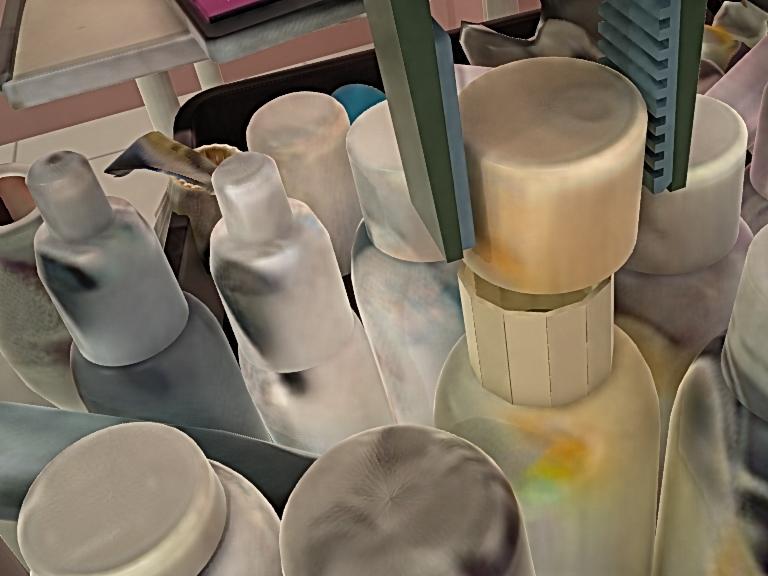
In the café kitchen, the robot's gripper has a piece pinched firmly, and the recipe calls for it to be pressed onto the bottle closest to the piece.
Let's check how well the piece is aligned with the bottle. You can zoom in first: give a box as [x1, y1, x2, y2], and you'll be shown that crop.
[378, 0, 768, 390]
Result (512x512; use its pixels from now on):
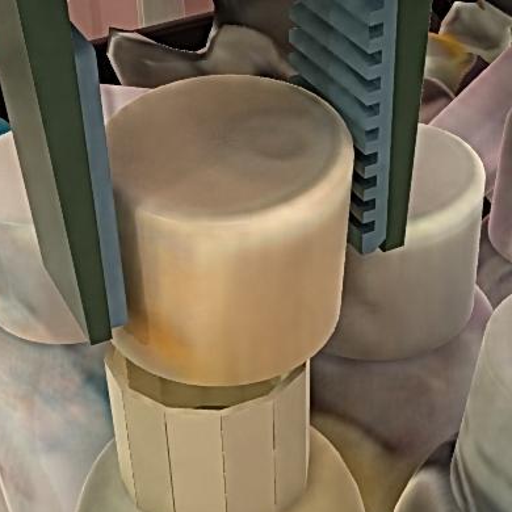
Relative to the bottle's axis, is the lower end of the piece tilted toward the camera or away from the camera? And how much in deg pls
Away, 4 deg
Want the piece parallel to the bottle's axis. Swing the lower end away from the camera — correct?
No
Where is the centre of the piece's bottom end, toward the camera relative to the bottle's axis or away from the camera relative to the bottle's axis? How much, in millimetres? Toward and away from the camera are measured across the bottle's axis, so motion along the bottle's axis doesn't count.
Away, 6 mm
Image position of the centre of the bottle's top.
(205, 346)
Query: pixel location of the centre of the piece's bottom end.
(217, 302)
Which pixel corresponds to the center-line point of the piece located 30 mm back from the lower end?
(216, 155)
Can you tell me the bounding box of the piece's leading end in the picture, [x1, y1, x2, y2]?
[99, 226, 339, 388]
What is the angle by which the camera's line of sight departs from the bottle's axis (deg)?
49 deg
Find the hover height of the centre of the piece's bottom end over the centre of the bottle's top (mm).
4 mm
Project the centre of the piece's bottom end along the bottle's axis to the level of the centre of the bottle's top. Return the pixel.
(219, 322)
